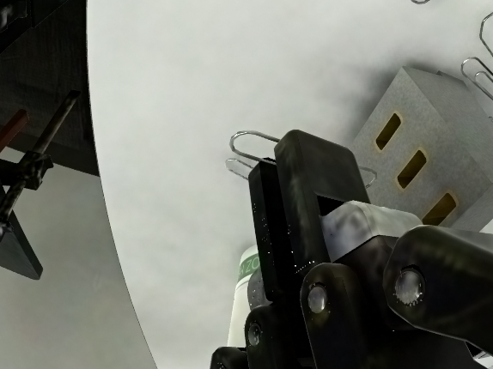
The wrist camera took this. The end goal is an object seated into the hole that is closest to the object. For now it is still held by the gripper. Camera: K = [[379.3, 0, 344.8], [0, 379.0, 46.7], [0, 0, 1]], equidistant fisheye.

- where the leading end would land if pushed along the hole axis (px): [410, 183]
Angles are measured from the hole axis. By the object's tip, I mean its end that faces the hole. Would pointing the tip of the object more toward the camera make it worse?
No
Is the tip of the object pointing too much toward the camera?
No
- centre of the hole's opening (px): [411, 169]
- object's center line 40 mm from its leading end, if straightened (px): [251, 176]
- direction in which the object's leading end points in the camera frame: [0.74, 0.41, 0.53]
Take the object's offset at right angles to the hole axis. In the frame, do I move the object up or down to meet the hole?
up
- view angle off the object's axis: 46.0 deg
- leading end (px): [373, 183]
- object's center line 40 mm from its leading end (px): [262, 150]
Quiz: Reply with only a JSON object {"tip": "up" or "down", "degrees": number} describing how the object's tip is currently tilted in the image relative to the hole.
{"tip": "down", "degrees": 10.2}
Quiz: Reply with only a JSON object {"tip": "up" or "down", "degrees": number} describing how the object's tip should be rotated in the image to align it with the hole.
{"tip": "up", "degrees": 10.2}
